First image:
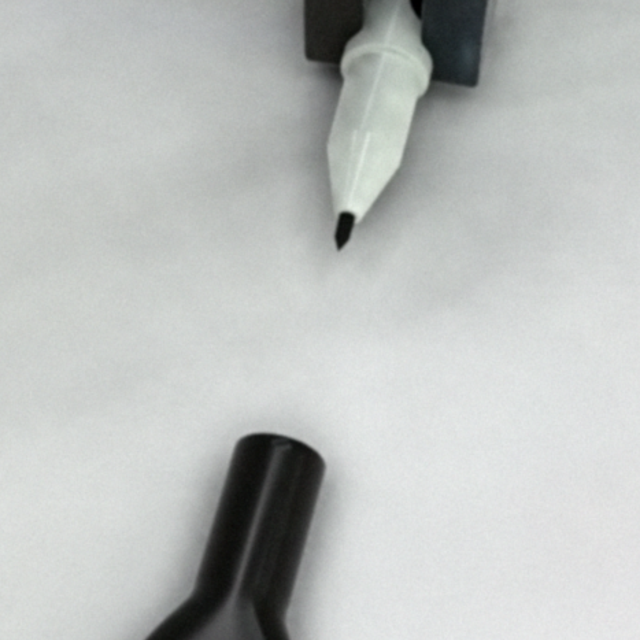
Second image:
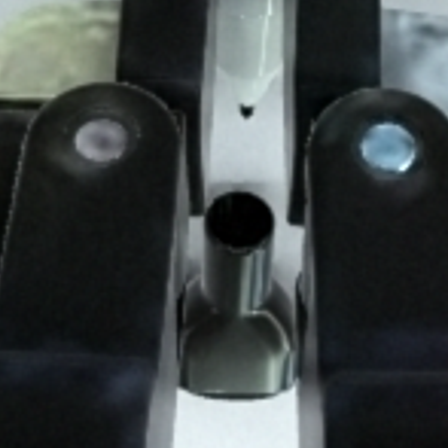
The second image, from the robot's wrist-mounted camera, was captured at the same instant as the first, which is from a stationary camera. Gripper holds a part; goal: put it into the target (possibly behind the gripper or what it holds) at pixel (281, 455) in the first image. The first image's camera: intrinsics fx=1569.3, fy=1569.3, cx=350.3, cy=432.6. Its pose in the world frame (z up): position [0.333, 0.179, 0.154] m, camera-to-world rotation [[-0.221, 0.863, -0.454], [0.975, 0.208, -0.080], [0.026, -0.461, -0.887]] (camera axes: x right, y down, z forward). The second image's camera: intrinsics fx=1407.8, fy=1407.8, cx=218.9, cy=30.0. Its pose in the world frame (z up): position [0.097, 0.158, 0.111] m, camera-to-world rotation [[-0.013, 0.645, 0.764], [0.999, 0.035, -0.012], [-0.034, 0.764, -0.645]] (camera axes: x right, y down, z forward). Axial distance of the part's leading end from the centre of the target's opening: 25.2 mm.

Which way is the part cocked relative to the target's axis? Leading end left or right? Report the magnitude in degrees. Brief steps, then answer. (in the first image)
Leading end at [338, 252]
30 mm back along its center line: [391, 48]
If it were straight, that would be at [394, 51]
The difference has a component of 3.3 px left
At about 8.32 px/mm, that's 3.3 / 8.32 = 0.4 mm
Its rear end leans asin(0.4 / 30) = 1° that way, so its leading end points right
So: right, 1°

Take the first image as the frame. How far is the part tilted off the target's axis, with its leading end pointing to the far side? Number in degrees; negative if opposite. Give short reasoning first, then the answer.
Leading end at [338, 252]
30 mm back along its center line: [391, 48]
If it were straight, that would be at [394, 51]
The difference has a component of 1.6 px to the near side
At about 5.61 px/mm, that's 1.6 / 5.61 = 0.3 mm
Its rear end leans asin(0.3 / 30) = 1° that way, so its leading end points to the far side
So: 1

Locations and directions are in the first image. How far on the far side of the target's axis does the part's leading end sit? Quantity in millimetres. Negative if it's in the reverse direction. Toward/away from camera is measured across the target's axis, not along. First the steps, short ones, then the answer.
The first image: leading end at [338, 252], target at [281, 455]
The second image: leading end at [246, 120], target at [239, 219]
Let g be the gap along the axis, d the offset away from the first image's camera, and s the offset to the right in the first image
s ≈ 0.0 mm
In the first image it looks 23.5 mm out along the axis: 0.9 g - 0.44 d = 23.5
In the second image it looks 12.0 mm out along the axis: 0.54 g + 0.83 d + 0.12 s = 12.0
Solving: g = 25.2 mm, d = -1.9 mm
So: -1.9
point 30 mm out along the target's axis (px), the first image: [344, 227]
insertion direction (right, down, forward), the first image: [-0.22, 0.86, -0.46]
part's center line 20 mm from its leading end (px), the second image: [249, 15]
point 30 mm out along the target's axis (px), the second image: [245, 84]
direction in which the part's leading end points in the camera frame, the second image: [0.00, 0.64, 0.77]
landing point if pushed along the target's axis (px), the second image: [241, 231]
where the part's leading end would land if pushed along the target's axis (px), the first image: [283, 447]
